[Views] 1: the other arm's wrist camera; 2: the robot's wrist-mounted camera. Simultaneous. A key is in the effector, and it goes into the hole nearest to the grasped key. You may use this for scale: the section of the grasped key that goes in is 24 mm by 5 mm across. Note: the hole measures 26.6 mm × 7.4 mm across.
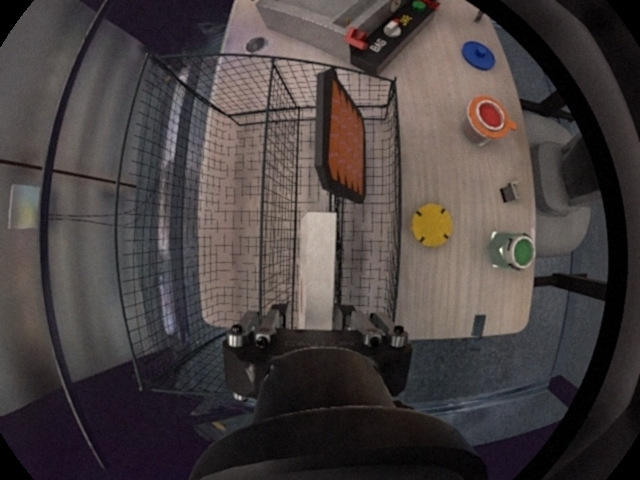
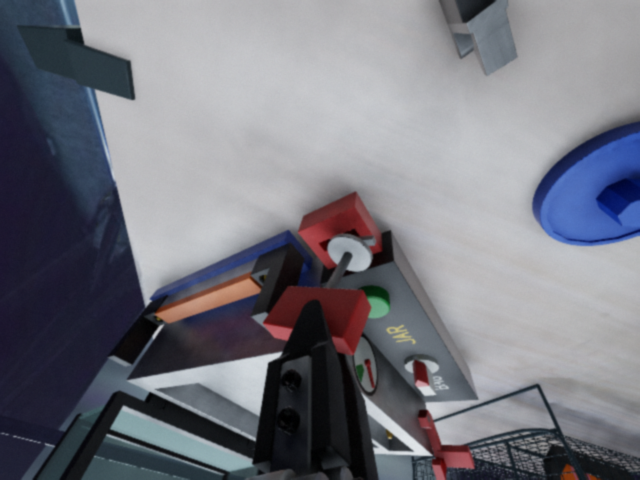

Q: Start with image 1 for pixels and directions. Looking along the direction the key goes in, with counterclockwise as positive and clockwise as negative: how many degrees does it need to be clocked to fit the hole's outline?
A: 6.7°

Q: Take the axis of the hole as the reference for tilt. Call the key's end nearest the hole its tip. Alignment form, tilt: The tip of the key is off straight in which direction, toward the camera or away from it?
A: The tip is off straight by 11.7° toward the camera.

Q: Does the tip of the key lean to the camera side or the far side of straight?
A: It leans to the camera side, by 11.7°.

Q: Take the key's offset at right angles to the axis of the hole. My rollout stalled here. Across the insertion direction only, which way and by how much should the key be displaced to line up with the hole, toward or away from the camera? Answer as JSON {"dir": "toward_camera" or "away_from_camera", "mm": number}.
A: {"dir": "away_from_camera", "mm": 2.4}

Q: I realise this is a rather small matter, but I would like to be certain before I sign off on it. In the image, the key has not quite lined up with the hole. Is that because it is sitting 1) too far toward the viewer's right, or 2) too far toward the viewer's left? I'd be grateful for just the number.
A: 1

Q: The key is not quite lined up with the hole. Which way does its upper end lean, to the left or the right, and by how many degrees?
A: To the left, 13.0°
